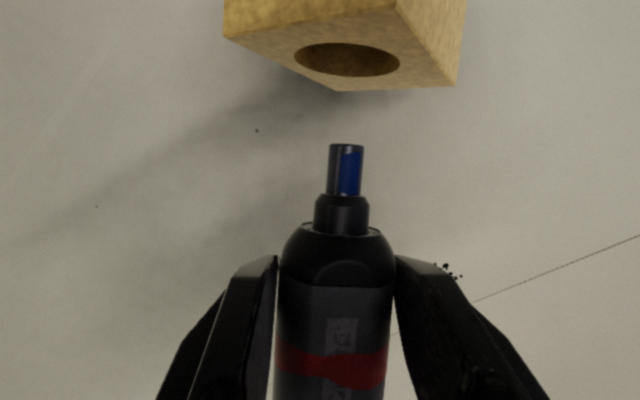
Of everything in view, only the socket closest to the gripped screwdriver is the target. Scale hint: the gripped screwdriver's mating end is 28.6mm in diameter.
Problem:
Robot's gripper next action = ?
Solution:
Shift the gripped screwdriver 2.4 mm left and 2.5 mm to the far side. Then guide it straight in.
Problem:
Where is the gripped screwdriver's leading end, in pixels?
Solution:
(346, 144)
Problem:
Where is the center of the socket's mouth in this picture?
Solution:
(346, 62)
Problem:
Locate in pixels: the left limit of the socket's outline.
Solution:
(294, 58)
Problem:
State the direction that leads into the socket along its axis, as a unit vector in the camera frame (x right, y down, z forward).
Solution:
[0.09, -0.99, -0.12]
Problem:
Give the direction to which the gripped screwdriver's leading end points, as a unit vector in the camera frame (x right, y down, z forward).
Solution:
[0.07, -0.99, -0.12]
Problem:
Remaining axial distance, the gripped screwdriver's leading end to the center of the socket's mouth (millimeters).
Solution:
23.5 mm
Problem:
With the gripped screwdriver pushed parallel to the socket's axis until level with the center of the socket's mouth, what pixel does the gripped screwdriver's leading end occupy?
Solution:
(355, 60)
